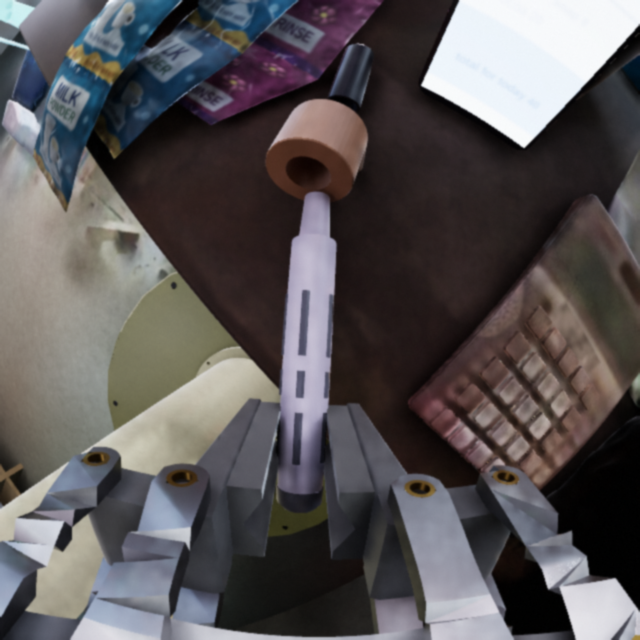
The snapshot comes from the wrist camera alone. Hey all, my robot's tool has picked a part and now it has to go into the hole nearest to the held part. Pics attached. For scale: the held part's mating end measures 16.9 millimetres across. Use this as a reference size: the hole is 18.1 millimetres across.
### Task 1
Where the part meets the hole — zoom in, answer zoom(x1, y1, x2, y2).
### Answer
zoom(170, 80, 460, 370)
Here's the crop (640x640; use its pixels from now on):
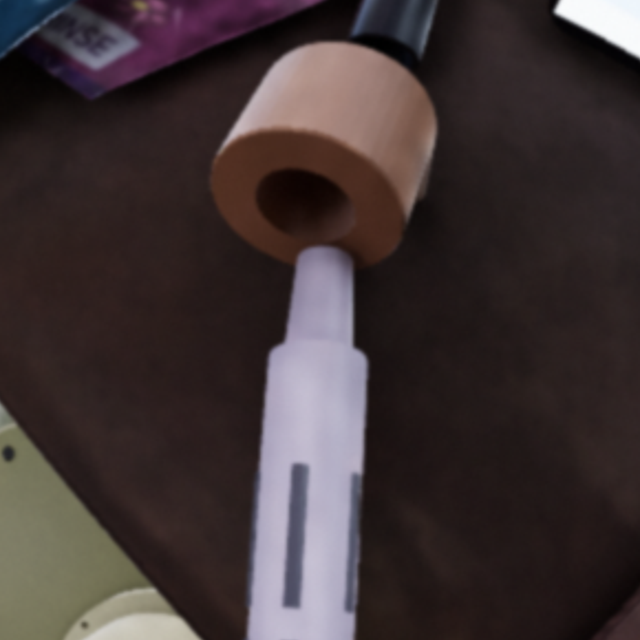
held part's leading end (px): x=325, y=260
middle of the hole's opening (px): x=304, y=207
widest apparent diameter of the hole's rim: 105 px
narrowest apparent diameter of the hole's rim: 68 px
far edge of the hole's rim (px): x=293, y=237
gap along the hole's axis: 1.8 mm
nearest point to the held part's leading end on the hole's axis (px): x=301, y=214
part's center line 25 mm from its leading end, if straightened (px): x=282, y=370
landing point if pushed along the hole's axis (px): x=327, y=253
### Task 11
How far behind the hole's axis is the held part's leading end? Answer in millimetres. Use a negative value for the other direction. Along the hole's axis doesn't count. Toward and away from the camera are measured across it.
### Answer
+9.7
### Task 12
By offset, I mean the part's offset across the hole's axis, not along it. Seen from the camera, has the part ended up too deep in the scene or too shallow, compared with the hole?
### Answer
Too deep
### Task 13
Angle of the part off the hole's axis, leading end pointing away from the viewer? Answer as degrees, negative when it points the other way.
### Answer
-6
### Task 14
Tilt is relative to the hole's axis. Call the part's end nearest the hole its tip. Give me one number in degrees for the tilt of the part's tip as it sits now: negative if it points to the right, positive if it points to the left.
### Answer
+15°
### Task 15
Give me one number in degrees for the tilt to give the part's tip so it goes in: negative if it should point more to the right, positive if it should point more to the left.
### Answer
-15°
